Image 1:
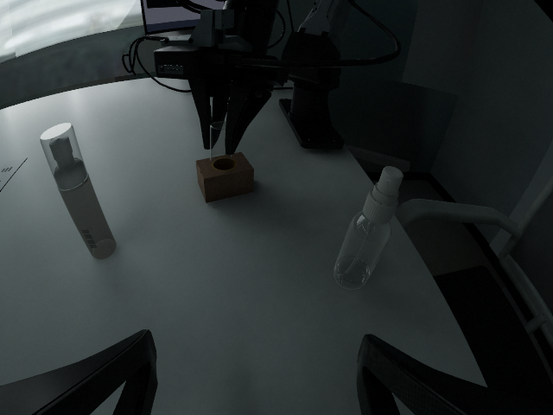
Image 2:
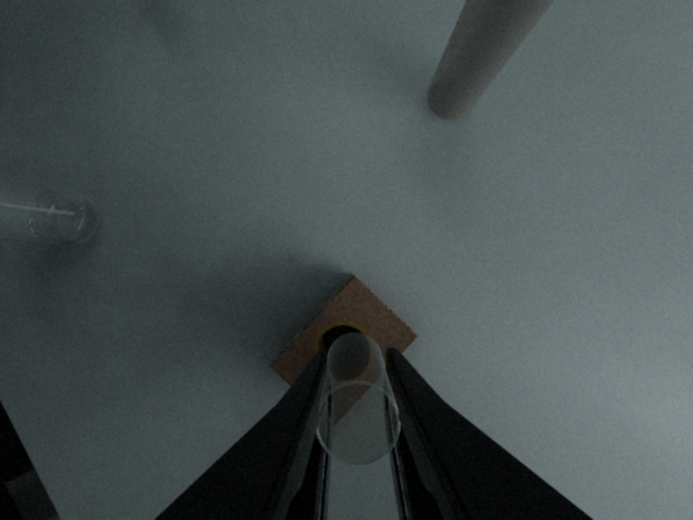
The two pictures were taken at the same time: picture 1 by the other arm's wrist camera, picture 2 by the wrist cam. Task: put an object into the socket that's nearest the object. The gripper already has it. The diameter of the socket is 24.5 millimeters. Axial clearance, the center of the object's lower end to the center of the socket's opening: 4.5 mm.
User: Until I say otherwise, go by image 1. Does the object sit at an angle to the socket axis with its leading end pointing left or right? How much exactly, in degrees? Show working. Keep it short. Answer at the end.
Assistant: Leading end at (220, 159)
30 mm back along its center line: (221, 134)
If it were straight, that would be at (220, 134)
The difference has a component of 1.0 px right
At about 0.94 px/mm, that's 1.0 / 0.94 = 1.1 mm
Its rear end leans asin(1.1 / 30) = 2° that way, so its leading end points left
Final answer: 2 degrees left
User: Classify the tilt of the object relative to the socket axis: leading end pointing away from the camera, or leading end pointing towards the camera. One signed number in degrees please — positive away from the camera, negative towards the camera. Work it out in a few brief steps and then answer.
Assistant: If it were straight, the object would be seen about 59° from end-on
It's seen about 62° from end-on
Its rear end leans 62 - 59 = 3° away from the camera, so its leading end points towards the camera
Final answer: -3
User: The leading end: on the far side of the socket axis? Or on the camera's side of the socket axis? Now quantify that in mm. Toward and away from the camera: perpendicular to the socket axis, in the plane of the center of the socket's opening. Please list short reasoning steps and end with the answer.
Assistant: Image 1: leading end at (220, 159), socket at (224, 164)
Image 2: leading end at (354, 359), socket at (343, 352)
Let g be the gap along the axis, d the offset away from image 1's camera, and s the offset to the right in image 1
s ≈ -3.6 mm
In image 1 it looks 5.8 mm out along the axis: 0.85 g + 0.53 d = 5.8
In image 2 it looks 2.4 mm out along the axis: 0.31 g + 0.78 d + 0.55 s = 2.4
Solving: g = 4.4 mm, d = 3.9 mm
Final answer: 3.9 mm to the far side
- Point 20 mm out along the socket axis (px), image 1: (223, 148)
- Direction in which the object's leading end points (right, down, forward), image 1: [-0.10, 0.79, 0.61]
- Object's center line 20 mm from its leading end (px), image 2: (355, 383)
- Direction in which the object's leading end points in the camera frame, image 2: [0.02, -0.02, 1.00]
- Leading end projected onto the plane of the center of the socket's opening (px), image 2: (354, 356)
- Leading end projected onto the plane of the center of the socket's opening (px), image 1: (221, 162)
